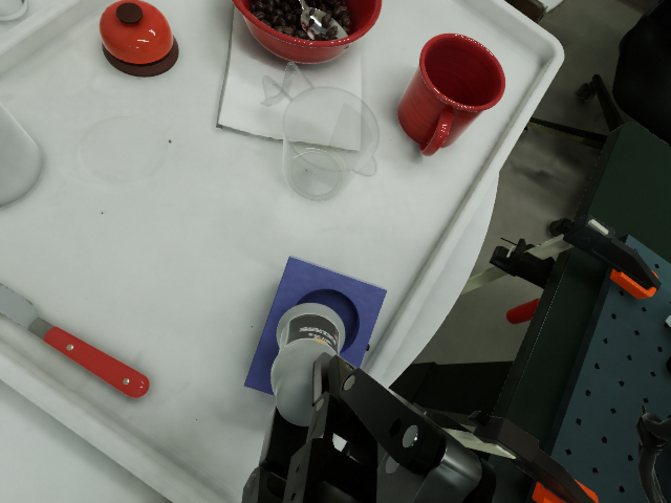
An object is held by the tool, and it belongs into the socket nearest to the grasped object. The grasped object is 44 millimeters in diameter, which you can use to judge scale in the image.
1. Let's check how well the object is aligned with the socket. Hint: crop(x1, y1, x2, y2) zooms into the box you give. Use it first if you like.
crop(220, 270, 390, 440)
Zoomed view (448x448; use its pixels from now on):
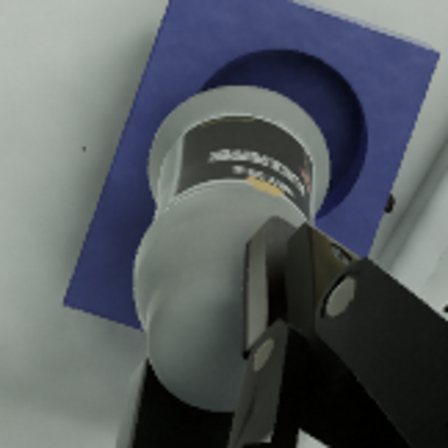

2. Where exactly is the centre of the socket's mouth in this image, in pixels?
[276, 139]

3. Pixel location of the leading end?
[239, 166]

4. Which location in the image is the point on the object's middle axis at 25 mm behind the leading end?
[234, 220]

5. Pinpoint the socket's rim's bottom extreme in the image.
[276, 229]

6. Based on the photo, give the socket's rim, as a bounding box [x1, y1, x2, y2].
[185, 49, 367, 229]

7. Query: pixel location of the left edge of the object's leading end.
[149, 165]

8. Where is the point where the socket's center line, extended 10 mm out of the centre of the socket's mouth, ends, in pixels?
[277, 148]

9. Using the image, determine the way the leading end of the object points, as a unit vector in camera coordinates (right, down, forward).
[-0.02, -0.29, 0.96]

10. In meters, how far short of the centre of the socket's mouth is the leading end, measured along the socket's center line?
Hard to tell from nearly end-on: roughly 0.0180 to 0.0480 m. A look from the side would help.

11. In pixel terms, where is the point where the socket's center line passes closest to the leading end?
[279, 162]

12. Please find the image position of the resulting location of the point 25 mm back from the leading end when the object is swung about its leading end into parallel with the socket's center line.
[238, 194]

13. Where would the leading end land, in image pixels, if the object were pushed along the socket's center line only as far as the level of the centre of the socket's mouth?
[240, 143]

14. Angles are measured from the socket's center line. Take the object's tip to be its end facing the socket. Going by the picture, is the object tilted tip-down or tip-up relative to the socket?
tip-up

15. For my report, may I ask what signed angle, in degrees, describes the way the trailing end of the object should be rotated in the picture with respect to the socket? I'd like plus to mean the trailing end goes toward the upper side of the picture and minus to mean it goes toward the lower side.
+14.1°

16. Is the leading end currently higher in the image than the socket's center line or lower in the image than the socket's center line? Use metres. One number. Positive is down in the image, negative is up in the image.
0.0009

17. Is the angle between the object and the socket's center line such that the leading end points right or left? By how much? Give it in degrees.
2.1° right

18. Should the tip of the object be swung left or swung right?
It should be swung left.
